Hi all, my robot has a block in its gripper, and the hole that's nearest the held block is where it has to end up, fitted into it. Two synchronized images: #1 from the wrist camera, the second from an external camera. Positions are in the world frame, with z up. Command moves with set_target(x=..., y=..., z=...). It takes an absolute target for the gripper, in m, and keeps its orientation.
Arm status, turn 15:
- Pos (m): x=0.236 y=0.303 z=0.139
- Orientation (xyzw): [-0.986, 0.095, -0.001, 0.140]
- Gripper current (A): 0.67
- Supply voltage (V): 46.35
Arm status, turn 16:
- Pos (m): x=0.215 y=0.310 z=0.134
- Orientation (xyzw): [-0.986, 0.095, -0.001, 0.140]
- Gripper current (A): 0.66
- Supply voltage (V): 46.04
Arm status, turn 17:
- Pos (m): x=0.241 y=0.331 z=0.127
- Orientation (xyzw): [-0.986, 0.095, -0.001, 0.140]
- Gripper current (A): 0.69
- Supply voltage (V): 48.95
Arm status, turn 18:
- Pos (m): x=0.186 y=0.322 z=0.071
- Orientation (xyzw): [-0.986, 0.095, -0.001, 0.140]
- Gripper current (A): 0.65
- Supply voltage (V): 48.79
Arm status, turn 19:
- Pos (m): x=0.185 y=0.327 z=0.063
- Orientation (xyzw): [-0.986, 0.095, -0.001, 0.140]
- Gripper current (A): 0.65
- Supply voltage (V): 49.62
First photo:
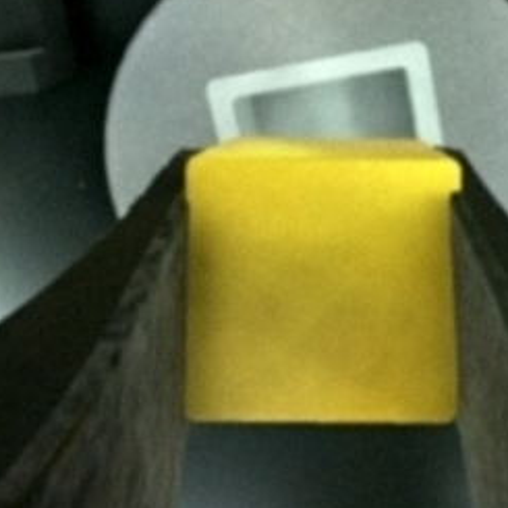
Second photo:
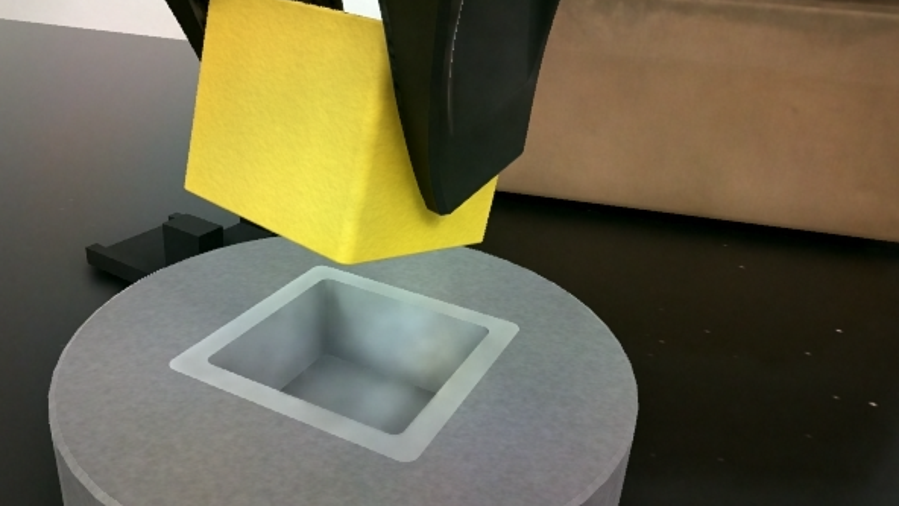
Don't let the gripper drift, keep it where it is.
set_target(x=0.185, y=0.327, z=0.063)
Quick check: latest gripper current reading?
0.65 A
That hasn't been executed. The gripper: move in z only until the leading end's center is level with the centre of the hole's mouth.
set_target(x=0.185, y=0.327, z=0.037)
